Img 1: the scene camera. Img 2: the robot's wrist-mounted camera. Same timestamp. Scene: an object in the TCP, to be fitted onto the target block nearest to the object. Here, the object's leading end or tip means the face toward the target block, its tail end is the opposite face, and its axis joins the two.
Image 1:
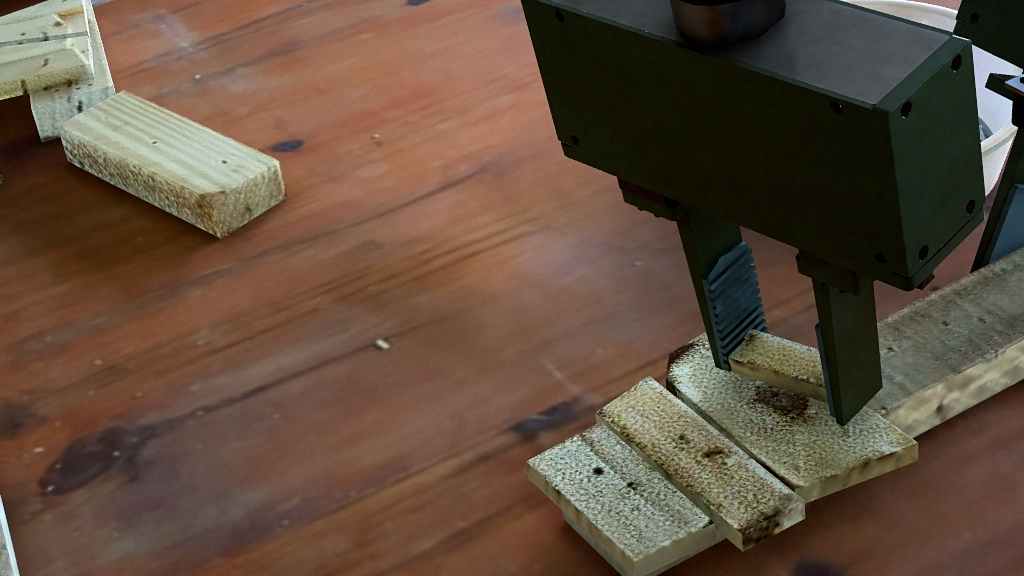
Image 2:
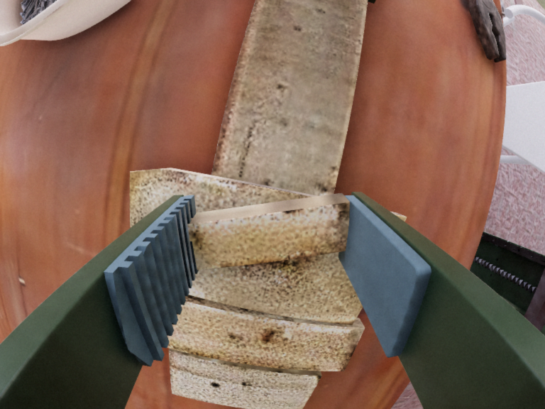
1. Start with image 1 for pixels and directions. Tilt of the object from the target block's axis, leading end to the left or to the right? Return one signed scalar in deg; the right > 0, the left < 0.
7
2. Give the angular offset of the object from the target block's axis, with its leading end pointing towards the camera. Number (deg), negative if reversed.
-9
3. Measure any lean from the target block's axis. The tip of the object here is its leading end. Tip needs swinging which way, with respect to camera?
Toward the camera.
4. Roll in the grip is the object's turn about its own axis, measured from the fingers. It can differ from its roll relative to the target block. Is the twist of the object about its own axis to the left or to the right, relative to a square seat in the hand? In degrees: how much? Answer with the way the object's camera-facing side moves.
right, 7°
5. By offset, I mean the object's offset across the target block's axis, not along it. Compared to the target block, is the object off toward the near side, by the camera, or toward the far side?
Toward the far side, 6 mm.
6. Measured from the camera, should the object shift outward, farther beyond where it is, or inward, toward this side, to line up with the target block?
Inward
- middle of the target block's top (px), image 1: (772, 398)
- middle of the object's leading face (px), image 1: (798, 376)
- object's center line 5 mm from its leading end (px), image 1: (796, 367)
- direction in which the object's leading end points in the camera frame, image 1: [0.26, 0.71, 0.65]
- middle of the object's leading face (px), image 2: (268, 226)
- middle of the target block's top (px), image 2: (257, 252)
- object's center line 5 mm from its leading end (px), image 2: (268, 233)
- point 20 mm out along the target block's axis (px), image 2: (255, 276)
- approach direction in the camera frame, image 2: [-0.03, -0.16, 0.99]
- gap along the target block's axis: 6 mm
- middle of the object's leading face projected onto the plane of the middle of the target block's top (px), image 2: (268, 222)
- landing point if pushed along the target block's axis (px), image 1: (799, 387)
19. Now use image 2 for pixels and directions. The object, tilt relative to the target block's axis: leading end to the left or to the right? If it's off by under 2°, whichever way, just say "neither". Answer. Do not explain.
neither
